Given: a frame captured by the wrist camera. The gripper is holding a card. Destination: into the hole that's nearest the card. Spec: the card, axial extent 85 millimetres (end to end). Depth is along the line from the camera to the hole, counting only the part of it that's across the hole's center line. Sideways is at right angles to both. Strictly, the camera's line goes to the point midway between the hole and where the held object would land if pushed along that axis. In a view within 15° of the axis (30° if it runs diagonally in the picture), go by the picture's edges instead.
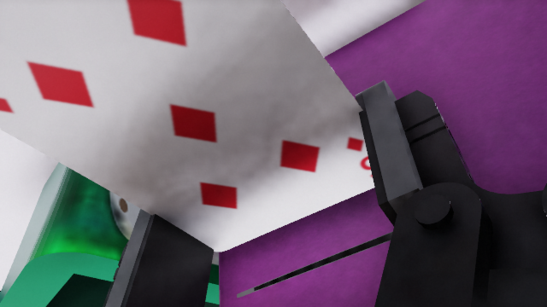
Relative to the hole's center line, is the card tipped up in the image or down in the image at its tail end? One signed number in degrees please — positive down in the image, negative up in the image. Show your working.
Leading end at [305, 216]
50 mm back along its center line: [169, 104]
If it were straight, that would be at [169, 101]
The difference has a component of 2.2 px down in the image
At about 5.4 px/mm, that's 2.2 / 5.4 = 0.4 mm
Its tail end leans asin(0.4 / 50) = 0° that way
Answer: 0
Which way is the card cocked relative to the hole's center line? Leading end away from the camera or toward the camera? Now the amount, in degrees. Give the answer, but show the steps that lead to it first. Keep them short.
Leading end at [305, 216]
50 mm back along its center line: [169, 104]
If it were straight, that would be at [169, 101]
The difference has a component of 2.0 px toward the camera
At about 2.64 px/mm, that's 2.0 / 2.64 = 0.8 mm
Its tail end leans asin(0.8 / 50) = 1° that way, so its leading end points away from the camera
Answer: Away, 1°
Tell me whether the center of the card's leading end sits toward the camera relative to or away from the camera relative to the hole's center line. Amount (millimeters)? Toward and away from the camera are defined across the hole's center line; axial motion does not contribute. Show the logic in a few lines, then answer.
Leading end at [305, 216], hole at [347, 252]
Gap along the axis ≈ 8.5 mm
Pushed straight in, it lands at [321, 230]
Its miss has a component of 34.6 px away from the camera
Scale that way ≈ 3.19 px/mm
Offset = 34.6 / 3.19 = 10.8 mm
Answer: Away, 10.8 mm
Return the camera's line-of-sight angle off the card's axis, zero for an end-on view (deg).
40°
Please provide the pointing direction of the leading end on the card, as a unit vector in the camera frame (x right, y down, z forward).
[0.55, 0.50, 0.67]
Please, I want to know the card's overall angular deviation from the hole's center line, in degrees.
1°
